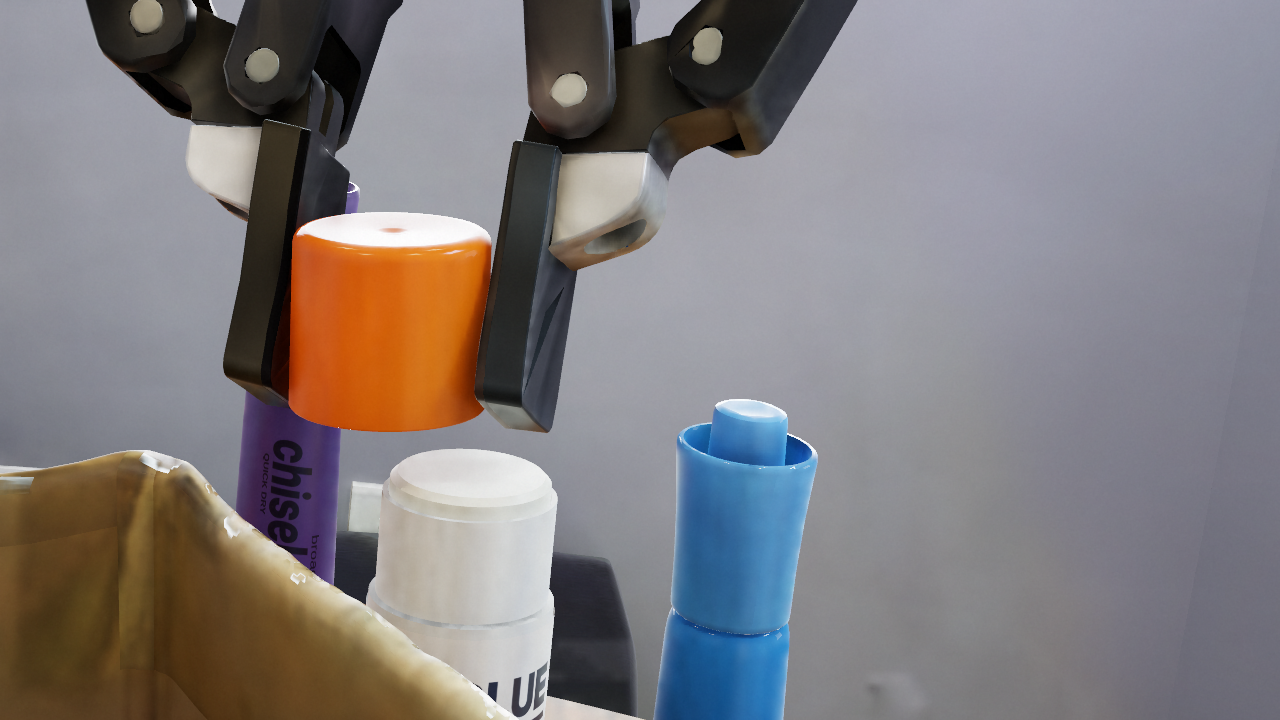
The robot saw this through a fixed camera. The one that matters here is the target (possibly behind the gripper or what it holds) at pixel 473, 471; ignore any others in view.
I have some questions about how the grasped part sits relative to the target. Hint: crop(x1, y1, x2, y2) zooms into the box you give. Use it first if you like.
crop(0, 90, 630, 720)
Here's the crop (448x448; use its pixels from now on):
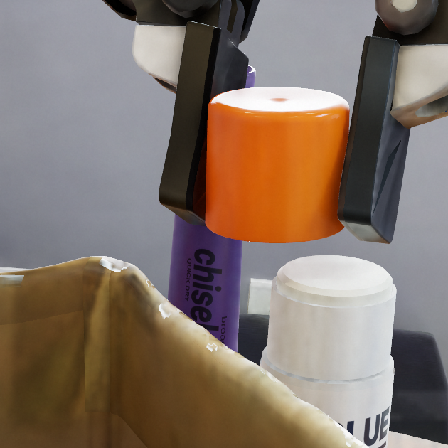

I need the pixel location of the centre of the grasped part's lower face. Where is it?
x=275, y=224

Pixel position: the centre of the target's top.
x=336, y=271

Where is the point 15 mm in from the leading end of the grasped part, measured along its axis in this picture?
x=276, y=150

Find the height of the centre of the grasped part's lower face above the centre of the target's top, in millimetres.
8.2

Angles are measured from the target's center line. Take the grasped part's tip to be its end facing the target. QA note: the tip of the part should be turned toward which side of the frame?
Left

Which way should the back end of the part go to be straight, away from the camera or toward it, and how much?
Toward the camera, 2.2 degrees.

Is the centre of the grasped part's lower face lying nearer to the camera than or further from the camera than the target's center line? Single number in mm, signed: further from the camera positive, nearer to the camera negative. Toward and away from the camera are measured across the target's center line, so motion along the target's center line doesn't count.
2.2

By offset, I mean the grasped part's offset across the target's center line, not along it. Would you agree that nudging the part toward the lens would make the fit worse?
No

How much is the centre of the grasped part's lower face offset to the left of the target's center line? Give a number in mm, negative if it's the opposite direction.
12.5

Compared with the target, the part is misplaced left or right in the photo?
Left
